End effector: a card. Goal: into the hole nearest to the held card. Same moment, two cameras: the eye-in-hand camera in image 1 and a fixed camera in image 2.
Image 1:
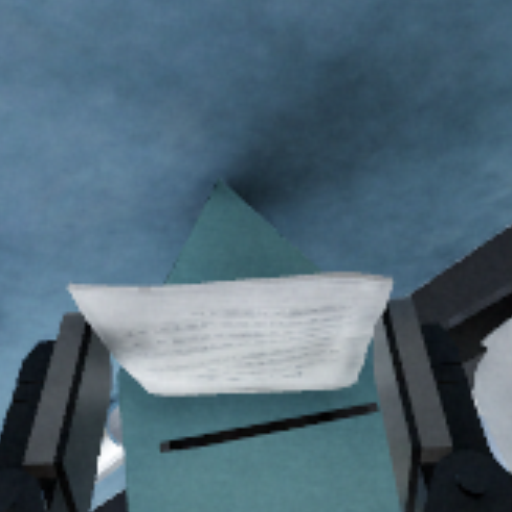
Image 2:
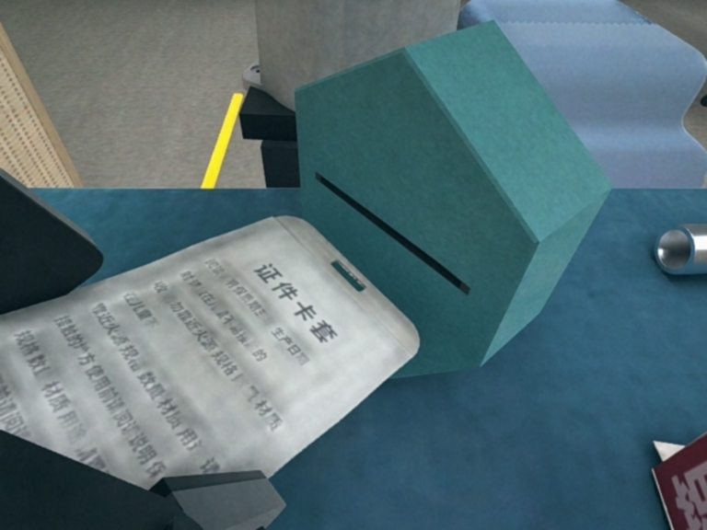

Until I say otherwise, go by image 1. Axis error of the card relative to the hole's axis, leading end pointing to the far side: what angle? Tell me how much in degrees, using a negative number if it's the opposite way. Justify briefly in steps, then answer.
If it were straight, the card would be seen about 23° from end-on
It's seen about 11° from end-on
Its rear end leans 23 - 11 = 12° to the near side, so its leading end points to the far side
Final answer: 12
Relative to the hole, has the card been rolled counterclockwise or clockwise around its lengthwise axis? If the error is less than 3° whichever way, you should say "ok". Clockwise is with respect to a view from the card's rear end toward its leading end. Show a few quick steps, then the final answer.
Across its leading end, its midline runs from (167, 394) to (336, 387)
Matched to the hole, that would run from (168, 408) to (334, 373)
So it's rolled about 9° clockwise
Final answer: clockwise
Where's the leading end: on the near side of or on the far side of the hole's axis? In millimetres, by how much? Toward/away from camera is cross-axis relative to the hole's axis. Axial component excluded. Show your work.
Image 1: leading end at (251, 390), hole at (270, 427)
Image 2: leading end at (357, 270), hole at (382, 225)
Let g be the gap along the axis, d the offset away from image 1's camera, and s the offset to the right in image 1
s ≈ -6.0 mm
In image 1 it looks 9.3 mm out along the axis: 0.35 g + 0.94 d + 0.03 s = 9.3
In image 2 it looks 12.3 mm out along the axis: 0.83 g + 0.51 d + 0.22 s = 12.3
Solving: g = 13.2 mm, d = 5.2 mm
Final answer: 5.2 mm to the far side
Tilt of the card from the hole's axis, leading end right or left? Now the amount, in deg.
2° right
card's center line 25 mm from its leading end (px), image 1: (247, 372)
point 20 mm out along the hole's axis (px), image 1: (273, 400)
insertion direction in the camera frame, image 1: [-0.01, 0.64, 0.77]
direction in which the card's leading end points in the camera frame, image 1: [0.05, 0.46, 0.89]
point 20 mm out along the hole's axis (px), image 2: (328, 255)
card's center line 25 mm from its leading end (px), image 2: (289, 307)
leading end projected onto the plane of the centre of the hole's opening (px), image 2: (390, 249)
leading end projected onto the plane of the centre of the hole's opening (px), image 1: (251, 408)
